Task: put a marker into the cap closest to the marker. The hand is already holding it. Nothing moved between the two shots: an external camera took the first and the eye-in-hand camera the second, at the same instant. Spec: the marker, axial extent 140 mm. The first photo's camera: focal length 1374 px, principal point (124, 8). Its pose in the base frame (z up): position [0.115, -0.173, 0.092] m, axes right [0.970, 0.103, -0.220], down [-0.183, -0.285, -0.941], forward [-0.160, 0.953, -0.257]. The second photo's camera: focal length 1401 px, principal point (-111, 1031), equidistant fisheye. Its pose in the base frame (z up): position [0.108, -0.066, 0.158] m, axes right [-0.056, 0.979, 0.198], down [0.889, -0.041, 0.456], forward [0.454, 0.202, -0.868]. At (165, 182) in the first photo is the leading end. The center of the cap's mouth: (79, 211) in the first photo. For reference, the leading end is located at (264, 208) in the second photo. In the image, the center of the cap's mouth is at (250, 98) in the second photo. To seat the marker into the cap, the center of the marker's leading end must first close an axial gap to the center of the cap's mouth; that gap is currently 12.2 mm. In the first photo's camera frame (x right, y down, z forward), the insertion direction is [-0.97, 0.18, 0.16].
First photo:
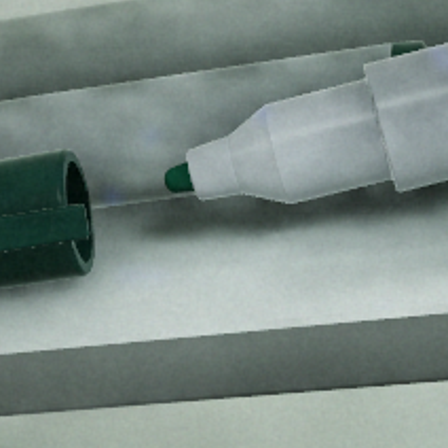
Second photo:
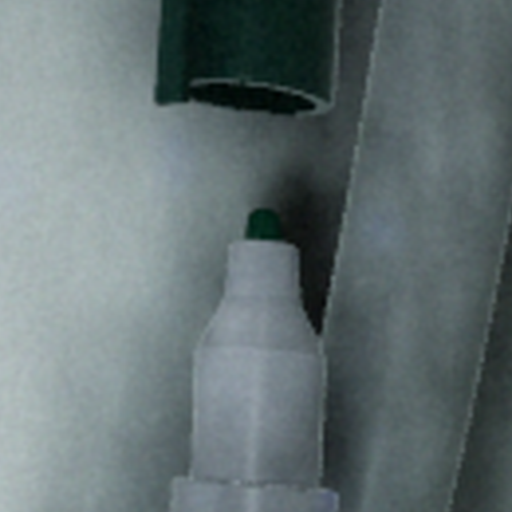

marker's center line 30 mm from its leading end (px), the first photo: (379, 128)
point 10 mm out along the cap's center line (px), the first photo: (150, 200)
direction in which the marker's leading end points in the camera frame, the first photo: [-0.95, 0.26, 0.15]
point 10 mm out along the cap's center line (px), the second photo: (243, 186)
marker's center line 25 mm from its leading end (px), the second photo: (257, 437)
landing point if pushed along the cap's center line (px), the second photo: (273, 100)
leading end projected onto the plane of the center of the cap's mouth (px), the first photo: (79, 196)
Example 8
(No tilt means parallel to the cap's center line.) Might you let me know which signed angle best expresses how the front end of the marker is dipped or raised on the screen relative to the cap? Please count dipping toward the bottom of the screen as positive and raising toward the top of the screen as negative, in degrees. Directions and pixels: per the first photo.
+5°
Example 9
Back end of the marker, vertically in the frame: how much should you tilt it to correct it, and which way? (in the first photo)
5°, down
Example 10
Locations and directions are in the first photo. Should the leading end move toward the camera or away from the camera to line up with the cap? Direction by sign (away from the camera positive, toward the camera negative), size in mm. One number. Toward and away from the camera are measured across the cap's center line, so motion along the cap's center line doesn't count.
-1.3
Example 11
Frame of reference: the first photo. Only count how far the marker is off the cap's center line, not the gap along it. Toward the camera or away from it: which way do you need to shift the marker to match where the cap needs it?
Toward
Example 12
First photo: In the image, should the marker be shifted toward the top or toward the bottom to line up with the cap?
Toward the bottom
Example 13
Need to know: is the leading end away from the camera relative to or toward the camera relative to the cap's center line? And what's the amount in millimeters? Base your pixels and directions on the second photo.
toward, 0.4 mm
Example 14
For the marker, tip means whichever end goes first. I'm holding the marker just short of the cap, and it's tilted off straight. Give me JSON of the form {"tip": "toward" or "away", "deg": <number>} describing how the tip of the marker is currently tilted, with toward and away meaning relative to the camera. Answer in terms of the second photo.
{"tip": "away", "deg": 4}
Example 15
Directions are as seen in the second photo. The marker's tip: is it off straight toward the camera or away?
Away, by 4°.
